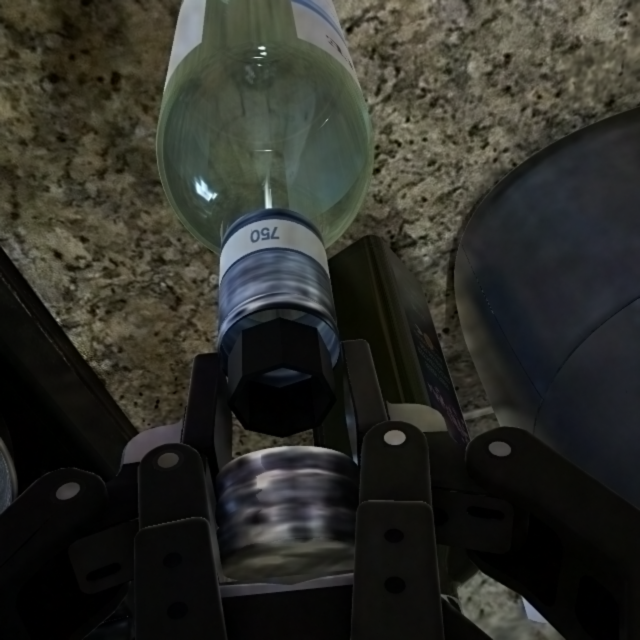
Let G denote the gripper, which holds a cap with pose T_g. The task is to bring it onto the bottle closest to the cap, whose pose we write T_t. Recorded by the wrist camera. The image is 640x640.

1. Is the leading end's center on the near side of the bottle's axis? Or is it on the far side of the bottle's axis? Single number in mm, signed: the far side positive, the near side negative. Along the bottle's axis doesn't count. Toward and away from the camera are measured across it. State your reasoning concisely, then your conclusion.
Leading end at (287, 475), bottle at (282, 402)
Gap along the axis ≈ 18.1 mm
Pushed straight on, it lands at (283, 409)
Its miss has a component of 7.6 px to the far side
Scale that way ≈ 3.05 px/mm
Offset = 7.6 / 3.05 = 2.5 mm
So: 2.5
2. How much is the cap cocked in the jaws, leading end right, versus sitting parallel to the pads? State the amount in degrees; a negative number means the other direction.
0
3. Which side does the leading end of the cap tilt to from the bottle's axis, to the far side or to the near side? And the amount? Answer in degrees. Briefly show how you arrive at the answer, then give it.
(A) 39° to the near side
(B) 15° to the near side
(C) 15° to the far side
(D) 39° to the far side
Leading end at (287, 475)
10 mm back along its center line: (290, 523)
If it were straight, that would be at (290, 516)
The difference has a component of 7.6 px to the far side
At about 2.93 px/mm, that's 7.6 / 2.93 = 2.6 mm
Its rear end leans asin(2.6 / 10) = 15° that way, so its leading end points to the near side
So: B
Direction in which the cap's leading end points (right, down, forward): [-0.08, -0.82, 0.56]
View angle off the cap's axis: 68°
